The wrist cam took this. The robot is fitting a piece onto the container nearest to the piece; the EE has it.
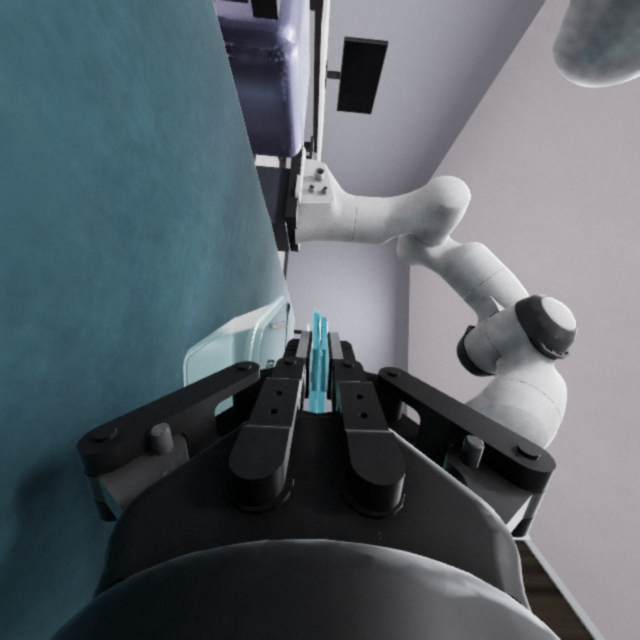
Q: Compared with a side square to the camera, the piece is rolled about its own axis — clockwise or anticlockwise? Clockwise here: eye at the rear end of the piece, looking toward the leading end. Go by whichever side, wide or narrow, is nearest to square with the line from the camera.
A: Anticlockwise
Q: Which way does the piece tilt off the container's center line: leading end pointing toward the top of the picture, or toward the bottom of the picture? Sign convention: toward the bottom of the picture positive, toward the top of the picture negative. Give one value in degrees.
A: 2
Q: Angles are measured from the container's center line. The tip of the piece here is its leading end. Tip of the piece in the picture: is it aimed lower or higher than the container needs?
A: lower
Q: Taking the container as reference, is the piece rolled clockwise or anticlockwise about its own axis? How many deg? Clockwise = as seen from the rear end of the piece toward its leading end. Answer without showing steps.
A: Clockwise, 8°
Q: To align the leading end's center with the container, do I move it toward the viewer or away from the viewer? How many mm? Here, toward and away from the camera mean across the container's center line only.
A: Hard to tell from this view: probably between 8.0 mm toward and 18.0 mm away. A closer look or another angle would help.
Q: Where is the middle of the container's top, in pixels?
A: [274, 376]
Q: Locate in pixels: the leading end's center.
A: [310, 378]
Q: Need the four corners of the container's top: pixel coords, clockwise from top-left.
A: [288, 296], [282, 396], [251, 514], [257, 333]
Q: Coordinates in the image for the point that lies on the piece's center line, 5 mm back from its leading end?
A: [316, 378]
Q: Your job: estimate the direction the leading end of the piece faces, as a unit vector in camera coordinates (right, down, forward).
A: [-1.00, -0.04, -0.03]
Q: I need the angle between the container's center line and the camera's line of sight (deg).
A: 83°
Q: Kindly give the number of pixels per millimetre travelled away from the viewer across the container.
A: 0.2
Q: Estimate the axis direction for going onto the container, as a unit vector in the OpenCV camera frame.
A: [-1.00, -0.08, -0.02]
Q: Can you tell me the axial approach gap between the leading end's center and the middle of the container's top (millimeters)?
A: 28.0 mm
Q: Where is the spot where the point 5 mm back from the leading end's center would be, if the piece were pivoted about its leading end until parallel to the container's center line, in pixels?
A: [316, 378]
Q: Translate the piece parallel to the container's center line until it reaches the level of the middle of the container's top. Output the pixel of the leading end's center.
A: [275, 375]
